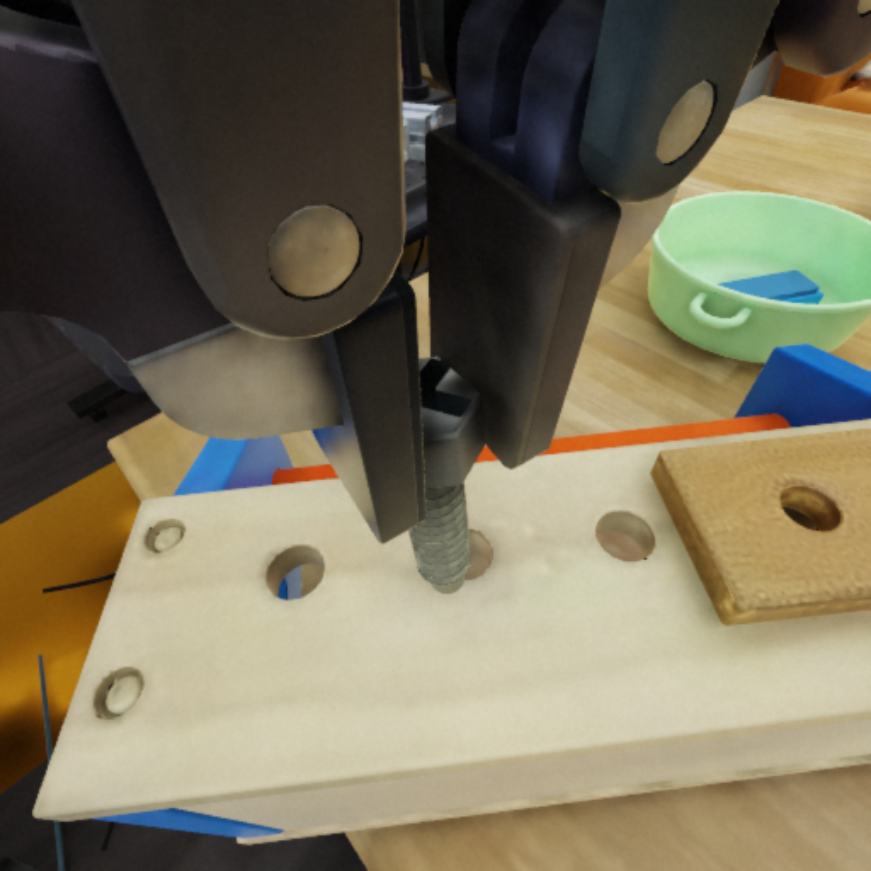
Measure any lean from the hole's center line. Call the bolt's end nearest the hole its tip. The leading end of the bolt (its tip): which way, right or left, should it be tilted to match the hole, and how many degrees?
Left, 3°

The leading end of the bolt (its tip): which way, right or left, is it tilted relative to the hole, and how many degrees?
Right, 3°

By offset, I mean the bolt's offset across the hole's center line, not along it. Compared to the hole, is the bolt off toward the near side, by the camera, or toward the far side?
Toward the near side, 11.8 mm.

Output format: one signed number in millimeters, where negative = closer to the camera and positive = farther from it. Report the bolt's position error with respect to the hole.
-11.8

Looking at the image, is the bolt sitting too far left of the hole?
Yes

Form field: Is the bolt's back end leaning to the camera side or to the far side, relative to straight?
The back end leans 4° to the far side.

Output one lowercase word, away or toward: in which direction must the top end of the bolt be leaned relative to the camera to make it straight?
toward
